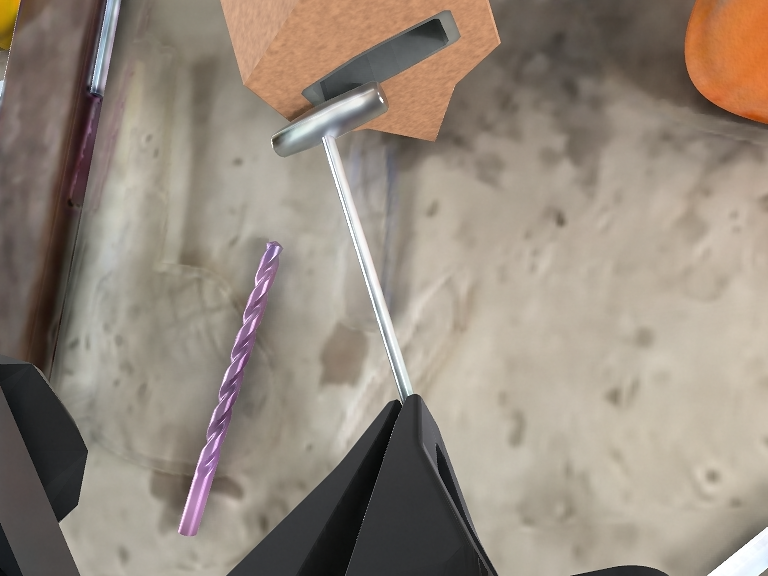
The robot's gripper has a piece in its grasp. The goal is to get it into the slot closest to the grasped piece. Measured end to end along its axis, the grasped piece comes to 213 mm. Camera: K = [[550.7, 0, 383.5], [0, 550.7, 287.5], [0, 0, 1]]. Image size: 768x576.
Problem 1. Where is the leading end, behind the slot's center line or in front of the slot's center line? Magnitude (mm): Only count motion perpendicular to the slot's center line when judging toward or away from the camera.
7.8 mm behind
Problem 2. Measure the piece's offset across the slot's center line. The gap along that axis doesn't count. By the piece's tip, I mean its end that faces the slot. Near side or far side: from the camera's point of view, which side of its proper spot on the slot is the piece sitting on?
Far side
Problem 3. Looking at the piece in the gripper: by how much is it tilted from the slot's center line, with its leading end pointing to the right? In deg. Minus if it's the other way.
0
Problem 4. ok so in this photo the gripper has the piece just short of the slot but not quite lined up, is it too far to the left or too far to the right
too far to the left
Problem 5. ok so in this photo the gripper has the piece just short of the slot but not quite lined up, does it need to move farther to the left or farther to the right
farther to the right
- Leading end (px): [323, 105]
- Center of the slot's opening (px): [379, 64]
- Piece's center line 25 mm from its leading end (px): [345, 176]
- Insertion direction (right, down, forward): [-0.29, -0.93, 0.23]
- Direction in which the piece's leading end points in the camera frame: [-0.30, -0.93, 0.22]
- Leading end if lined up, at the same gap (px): [381, 69]
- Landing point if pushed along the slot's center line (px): [321, 101]
